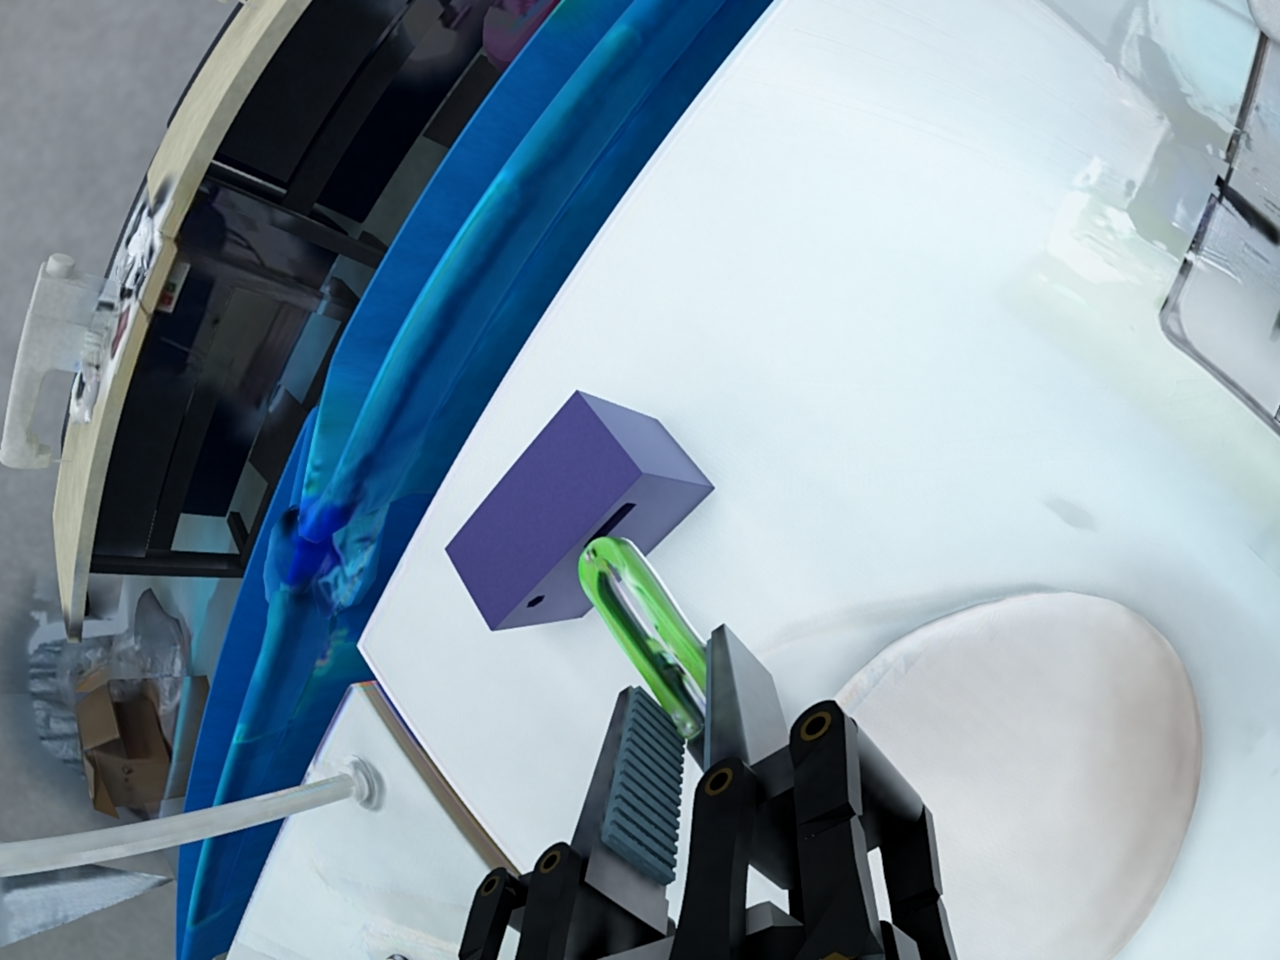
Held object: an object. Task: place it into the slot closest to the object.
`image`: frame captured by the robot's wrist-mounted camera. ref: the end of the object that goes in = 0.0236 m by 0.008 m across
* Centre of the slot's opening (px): (608, 526)
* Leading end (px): (593, 545)
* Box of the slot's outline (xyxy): [584, 502, 635, 548]
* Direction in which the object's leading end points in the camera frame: [-0.54, -0.71, 0.45]
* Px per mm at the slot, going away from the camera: 1.1
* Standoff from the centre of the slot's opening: 6 mm
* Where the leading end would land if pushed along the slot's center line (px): (583, 531)

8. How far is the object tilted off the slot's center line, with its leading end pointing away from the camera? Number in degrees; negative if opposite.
3

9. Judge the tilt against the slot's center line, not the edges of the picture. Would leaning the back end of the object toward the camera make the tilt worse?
Yes

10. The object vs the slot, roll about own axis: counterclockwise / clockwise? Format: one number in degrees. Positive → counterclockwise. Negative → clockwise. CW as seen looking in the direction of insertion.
4

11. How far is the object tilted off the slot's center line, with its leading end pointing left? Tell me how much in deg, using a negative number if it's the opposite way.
-1

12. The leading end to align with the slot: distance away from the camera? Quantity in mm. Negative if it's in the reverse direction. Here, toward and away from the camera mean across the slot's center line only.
10

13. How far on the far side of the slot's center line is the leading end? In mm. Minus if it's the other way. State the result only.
-10

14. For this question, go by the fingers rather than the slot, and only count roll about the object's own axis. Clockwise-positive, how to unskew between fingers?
+10°

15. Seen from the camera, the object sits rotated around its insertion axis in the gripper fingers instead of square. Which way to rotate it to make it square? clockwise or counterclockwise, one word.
clockwise
